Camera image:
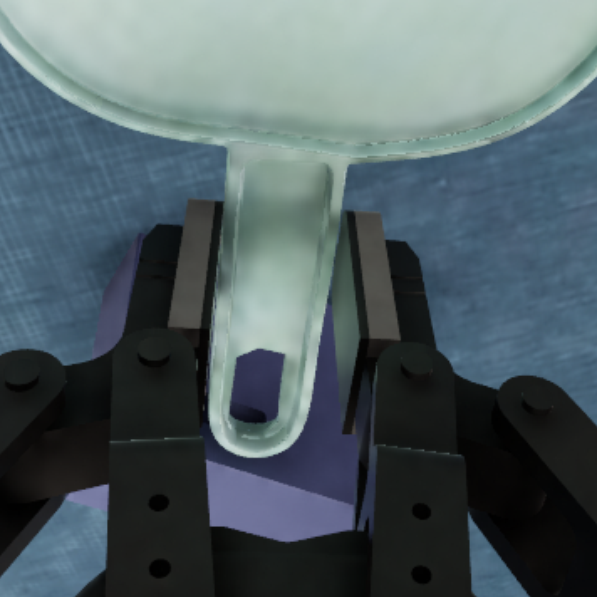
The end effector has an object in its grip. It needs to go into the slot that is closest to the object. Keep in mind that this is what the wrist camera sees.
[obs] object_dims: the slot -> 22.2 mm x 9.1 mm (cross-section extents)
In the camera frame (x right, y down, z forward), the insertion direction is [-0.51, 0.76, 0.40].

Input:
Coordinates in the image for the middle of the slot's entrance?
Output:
[223, 413]
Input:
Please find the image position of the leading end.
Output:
[253, 445]
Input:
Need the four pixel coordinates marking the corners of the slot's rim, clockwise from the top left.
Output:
[179, 383], [266, 412], [267, 443], [177, 414]
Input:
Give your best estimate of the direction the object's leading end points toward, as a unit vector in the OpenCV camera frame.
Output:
[-0.13, 0.87, 0.48]
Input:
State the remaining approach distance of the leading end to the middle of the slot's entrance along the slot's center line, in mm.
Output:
2.0 mm
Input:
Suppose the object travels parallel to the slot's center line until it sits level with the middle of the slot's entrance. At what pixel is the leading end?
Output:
[249, 451]
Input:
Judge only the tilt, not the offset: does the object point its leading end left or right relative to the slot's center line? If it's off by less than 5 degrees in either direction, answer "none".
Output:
Right
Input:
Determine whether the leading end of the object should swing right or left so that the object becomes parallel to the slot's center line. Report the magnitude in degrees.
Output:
Left, 21 degrees
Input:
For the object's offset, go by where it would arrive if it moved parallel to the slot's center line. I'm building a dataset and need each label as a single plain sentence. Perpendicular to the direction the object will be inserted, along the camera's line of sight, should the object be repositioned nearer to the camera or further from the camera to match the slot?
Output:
It should be repositioned further from the camera.
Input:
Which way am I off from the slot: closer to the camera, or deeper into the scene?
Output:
Closer to the camera.
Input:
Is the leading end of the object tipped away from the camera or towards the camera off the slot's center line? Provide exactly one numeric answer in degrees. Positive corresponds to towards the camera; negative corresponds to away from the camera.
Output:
-9
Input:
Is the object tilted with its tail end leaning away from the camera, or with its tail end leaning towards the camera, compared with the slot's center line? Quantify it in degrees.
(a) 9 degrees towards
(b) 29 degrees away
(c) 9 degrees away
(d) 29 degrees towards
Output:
a
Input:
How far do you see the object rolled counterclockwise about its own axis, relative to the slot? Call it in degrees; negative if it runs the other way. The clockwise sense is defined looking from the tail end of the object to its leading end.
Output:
-2
